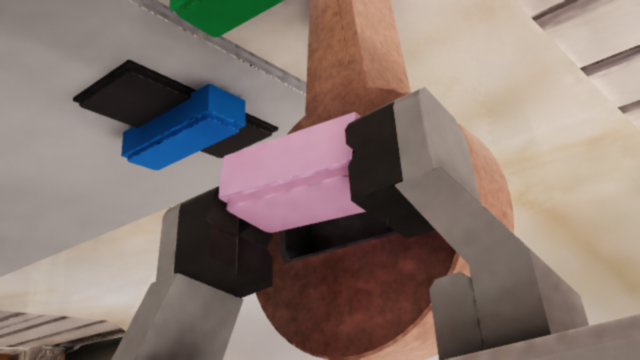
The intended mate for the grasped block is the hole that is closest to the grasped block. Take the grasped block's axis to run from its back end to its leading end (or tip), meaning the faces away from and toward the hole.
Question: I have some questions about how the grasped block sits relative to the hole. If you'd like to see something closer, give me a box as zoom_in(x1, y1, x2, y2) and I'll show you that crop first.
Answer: zoom_in(210, 60, 480, 330)
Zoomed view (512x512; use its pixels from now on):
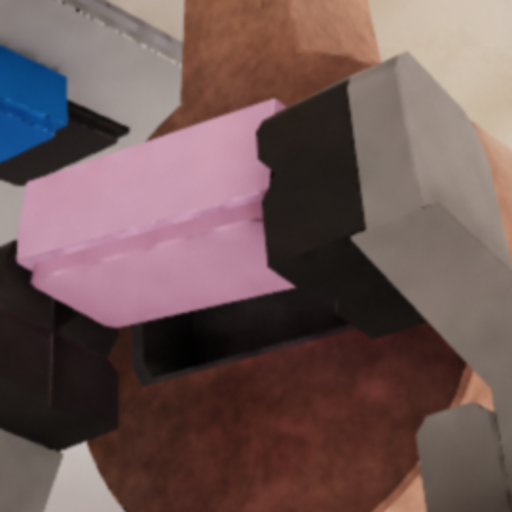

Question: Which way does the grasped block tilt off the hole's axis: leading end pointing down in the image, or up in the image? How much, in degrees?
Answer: 10° down

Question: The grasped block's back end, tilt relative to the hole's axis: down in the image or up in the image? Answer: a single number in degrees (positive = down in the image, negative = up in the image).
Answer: -10

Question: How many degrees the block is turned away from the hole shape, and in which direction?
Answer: 2° clockwise

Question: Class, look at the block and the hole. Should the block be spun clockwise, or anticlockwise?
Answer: anticlockwise

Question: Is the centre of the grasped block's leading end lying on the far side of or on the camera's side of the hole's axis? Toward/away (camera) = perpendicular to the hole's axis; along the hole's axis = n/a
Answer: camera's side

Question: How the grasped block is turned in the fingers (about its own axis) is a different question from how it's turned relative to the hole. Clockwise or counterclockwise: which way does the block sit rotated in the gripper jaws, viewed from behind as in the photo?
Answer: Clockwise

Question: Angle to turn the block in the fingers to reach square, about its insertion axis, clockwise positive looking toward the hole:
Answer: -9°

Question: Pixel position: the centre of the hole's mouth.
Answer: [248, 295]

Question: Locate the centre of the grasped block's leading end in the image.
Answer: [230, 259]

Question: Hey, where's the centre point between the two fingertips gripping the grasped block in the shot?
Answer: [177, 193]

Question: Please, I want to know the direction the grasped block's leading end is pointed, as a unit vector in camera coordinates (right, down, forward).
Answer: [0.60, 0.42, 0.69]

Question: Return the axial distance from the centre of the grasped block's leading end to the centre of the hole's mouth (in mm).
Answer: 9.2

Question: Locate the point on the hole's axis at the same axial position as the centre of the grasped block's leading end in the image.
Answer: [195, 277]

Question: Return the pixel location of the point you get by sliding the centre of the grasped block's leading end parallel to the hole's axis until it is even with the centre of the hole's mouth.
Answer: [282, 279]

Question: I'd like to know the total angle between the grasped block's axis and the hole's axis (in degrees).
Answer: 10
